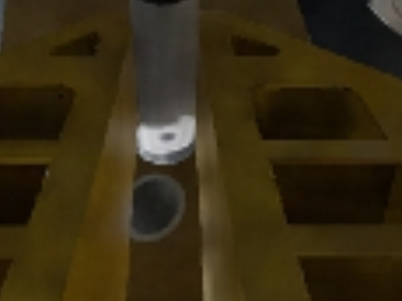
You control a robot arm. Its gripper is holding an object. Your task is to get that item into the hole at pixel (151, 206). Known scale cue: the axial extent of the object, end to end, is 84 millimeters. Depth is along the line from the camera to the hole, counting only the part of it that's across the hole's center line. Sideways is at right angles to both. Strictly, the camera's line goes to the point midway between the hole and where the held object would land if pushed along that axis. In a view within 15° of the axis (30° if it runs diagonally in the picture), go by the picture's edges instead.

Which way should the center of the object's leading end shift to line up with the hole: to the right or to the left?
Left
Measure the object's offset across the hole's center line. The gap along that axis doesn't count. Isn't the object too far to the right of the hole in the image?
Yes
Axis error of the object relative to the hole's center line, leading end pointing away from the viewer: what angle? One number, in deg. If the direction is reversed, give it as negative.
7
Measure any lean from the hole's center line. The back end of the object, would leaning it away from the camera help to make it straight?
Yes
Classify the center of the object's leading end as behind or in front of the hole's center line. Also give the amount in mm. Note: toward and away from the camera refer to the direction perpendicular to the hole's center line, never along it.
5.0 mm in front
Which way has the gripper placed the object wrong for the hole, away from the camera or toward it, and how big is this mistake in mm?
Toward the camera, 5.0 mm.
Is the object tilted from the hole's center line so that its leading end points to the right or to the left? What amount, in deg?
13° left
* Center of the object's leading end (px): (167, 152)
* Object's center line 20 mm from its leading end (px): (166, 72)
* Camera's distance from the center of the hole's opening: 13.1 cm
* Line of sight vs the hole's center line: 30°
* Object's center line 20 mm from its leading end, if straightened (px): (128, 73)
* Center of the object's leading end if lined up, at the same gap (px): (118, 149)
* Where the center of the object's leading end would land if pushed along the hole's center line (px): (196, 209)
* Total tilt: 15°
